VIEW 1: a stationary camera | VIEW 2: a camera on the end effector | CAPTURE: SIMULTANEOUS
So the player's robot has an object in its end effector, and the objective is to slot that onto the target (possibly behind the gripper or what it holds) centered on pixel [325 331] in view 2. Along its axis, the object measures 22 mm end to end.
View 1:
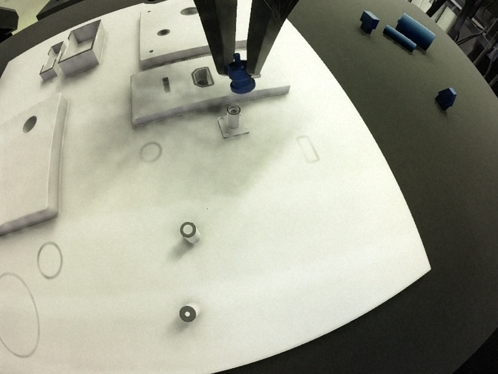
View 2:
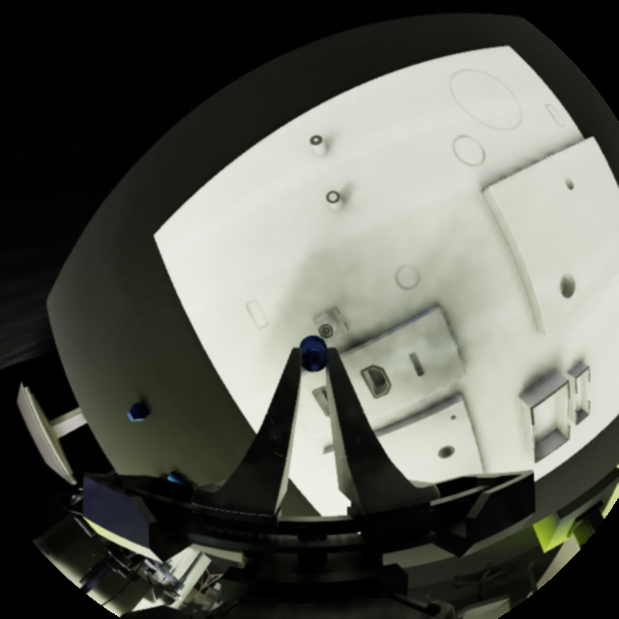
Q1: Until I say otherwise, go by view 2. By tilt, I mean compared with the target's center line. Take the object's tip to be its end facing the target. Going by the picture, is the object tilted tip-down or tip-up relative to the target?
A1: tip-up
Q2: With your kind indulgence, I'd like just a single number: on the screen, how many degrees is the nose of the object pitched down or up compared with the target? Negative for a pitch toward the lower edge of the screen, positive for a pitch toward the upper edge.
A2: +7.3°
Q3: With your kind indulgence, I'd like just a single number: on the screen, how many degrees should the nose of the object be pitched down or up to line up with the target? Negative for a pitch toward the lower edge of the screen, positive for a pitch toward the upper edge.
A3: -7.3°
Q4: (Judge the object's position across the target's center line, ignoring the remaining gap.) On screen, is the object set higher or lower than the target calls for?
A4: lower
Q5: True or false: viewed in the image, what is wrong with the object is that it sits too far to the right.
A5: False
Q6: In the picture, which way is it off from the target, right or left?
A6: left
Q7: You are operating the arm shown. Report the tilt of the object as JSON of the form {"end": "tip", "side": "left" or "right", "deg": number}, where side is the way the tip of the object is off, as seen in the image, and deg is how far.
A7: {"end": "tip", "side": "left", "deg": 14.9}
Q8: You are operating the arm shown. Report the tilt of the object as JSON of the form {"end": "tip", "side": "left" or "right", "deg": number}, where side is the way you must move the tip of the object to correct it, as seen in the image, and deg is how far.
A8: {"end": "tip", "side": "right", "deg": 14.9}
